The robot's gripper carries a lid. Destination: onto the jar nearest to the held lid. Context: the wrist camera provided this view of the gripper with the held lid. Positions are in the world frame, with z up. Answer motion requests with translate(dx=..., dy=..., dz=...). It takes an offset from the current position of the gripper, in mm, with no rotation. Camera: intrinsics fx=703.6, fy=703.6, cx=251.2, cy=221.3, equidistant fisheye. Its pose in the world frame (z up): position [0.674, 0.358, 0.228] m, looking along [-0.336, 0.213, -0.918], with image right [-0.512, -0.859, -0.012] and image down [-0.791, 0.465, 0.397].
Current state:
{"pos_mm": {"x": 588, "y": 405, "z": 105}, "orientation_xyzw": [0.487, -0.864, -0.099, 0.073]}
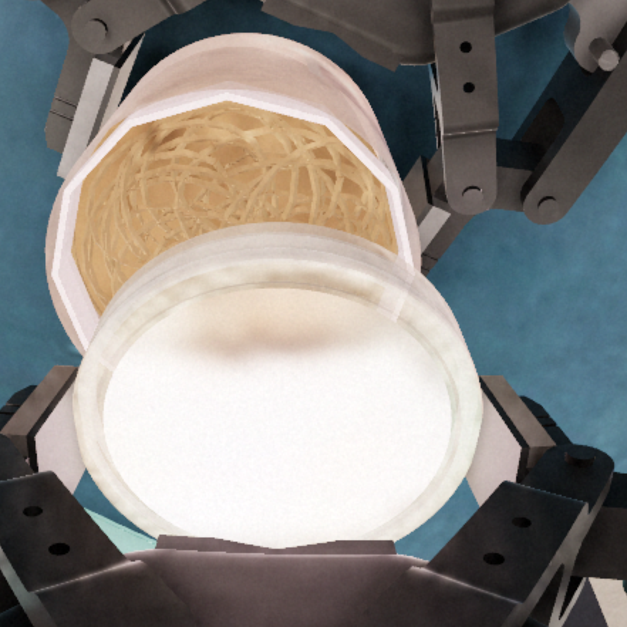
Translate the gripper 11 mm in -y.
translate(dx=0, dy=-11, dz=0)

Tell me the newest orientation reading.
[0.487, -0.864, -0.099, 0.073]

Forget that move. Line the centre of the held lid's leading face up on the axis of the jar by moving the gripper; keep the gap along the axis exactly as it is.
translate(dx=29, dy=-4, dz=0)
